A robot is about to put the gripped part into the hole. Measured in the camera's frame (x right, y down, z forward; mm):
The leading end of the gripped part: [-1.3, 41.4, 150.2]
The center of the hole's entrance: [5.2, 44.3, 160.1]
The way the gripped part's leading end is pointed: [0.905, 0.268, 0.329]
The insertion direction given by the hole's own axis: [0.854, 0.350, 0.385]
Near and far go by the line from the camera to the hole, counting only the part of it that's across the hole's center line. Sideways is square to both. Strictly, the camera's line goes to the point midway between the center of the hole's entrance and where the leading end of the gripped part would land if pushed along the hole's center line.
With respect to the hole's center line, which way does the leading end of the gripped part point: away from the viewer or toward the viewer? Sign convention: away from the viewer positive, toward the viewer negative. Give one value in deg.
-5
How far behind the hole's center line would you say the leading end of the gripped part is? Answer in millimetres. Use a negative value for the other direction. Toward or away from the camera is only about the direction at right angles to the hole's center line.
-6
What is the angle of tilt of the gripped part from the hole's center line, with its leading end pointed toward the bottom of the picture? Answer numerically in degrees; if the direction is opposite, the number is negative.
-4
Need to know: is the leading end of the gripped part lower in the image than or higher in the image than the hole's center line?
Lower
